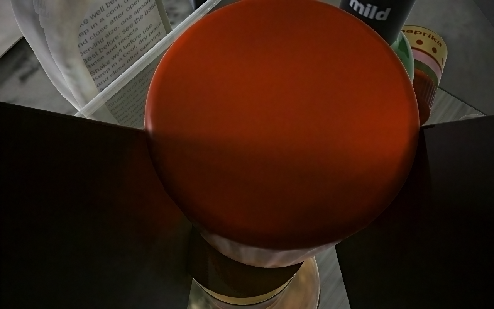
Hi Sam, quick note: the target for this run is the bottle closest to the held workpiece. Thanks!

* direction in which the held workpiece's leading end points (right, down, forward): [0.00, 0.33, 0.94]
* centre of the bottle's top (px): (242, 223)
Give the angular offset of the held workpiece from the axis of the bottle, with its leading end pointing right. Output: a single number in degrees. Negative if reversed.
-0.5
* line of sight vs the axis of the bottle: 14.1°
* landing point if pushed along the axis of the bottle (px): (267, 192)
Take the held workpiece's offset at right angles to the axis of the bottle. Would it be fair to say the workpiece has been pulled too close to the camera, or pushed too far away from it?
pushed
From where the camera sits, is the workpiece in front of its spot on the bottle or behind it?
behind
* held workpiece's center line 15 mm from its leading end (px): (277, 134)
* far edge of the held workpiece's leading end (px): (271, 98)
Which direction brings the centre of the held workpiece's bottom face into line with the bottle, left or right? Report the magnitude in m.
0.003 m left
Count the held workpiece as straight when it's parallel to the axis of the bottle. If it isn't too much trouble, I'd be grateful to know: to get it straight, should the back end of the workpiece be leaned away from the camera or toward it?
Away
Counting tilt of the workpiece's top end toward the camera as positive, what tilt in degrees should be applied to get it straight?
-4.9°
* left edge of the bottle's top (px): (172, 220)
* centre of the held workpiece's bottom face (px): (269, 176)
